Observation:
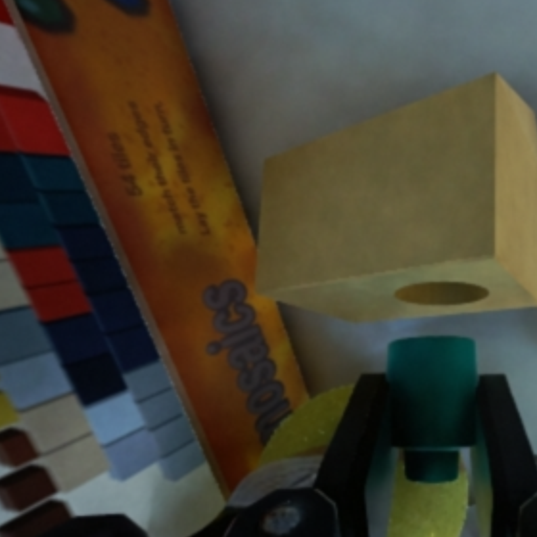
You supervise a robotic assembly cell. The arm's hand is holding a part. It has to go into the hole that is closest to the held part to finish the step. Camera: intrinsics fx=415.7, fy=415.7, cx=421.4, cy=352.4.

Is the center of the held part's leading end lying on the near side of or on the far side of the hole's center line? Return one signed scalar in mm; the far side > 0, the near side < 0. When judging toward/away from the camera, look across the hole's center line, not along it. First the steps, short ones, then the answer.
Leading end at [431, 341], hole at [440, 294]
Gap along the axis ≈ 10.3 mm
Pushed straight in, it lands at [432, 292]
Its miss has a component of 2.3 px to the near side
Scale that way ≈ 1.28 px/mm
Offset = 2.3 / 1.28 = 1.8 mm
So: -1.8
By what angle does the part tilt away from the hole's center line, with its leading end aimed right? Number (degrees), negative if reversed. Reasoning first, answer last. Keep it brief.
Leading end at [431, 341]
20 mm back along its center line: [431, 441]
If it were straight, that would be at [429, 441]
The difference has a component of 2.2 px right
At about 5.06 px/mm, that's 2.2 / 5.06 = 0.4 mm
Its back end leans asin(0.4 / 20) = 1° that way, so its leading end points left
So: -1
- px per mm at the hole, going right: 4.7
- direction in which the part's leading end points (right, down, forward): [0.00, -0.99, 0.12]
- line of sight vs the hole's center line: 75 degrees
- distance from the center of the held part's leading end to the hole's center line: 2.6 mm
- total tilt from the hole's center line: 1 degree
